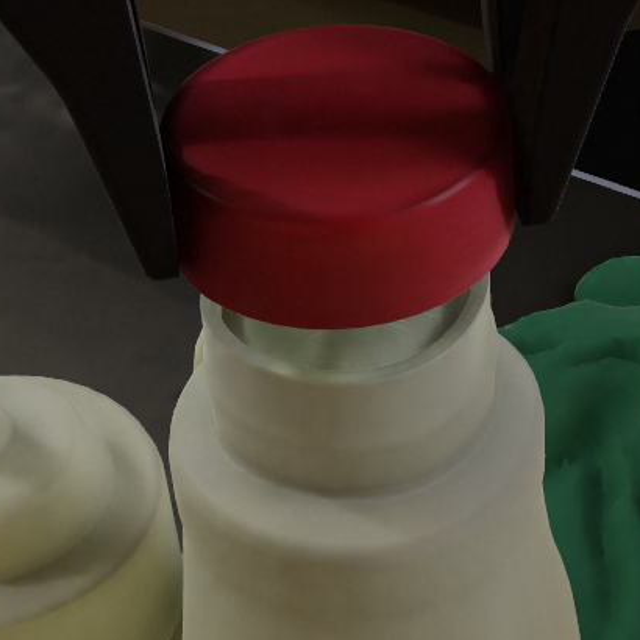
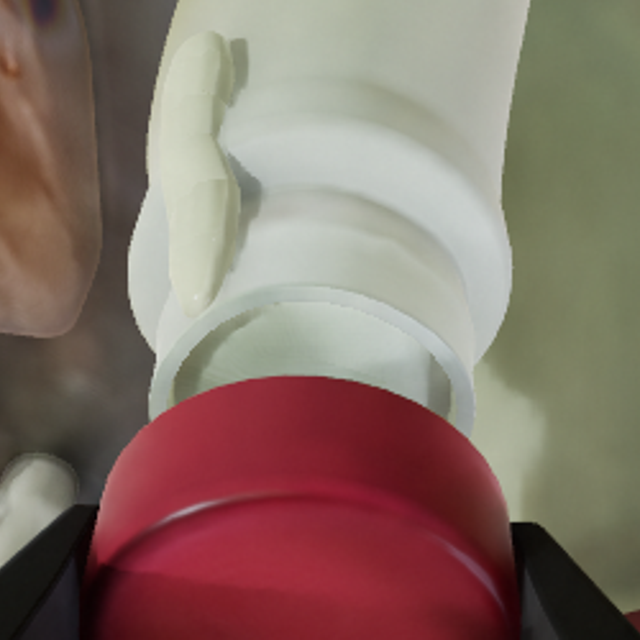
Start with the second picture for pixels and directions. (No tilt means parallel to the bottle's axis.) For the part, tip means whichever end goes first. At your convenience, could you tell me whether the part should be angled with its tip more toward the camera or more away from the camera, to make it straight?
Toward

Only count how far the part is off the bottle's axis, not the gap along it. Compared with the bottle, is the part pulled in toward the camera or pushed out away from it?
Pushed out
